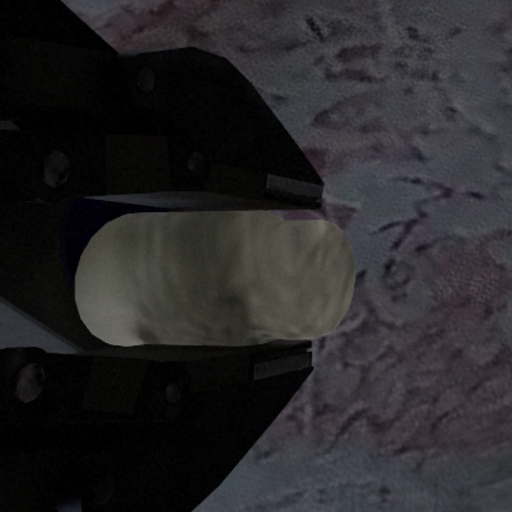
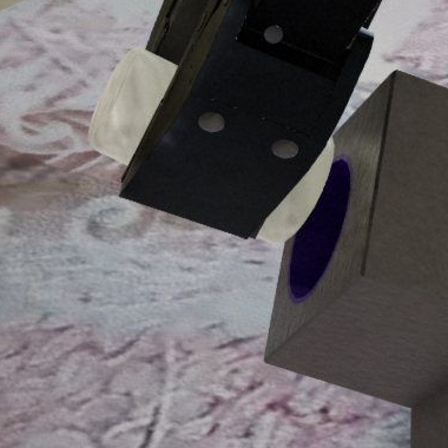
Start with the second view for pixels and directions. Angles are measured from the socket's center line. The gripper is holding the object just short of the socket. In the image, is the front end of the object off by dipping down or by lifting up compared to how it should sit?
down

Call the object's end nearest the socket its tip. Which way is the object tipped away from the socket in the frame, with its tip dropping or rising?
dropping

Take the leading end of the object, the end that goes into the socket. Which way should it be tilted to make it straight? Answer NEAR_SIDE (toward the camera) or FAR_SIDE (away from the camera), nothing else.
NEAR_SIDE

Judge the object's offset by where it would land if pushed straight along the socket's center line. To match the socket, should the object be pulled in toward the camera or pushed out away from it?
Pulled in

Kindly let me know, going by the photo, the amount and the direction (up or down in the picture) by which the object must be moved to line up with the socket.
Down, 6.7 mm

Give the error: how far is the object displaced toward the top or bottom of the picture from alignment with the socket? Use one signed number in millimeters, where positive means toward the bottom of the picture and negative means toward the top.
-6.7 mm
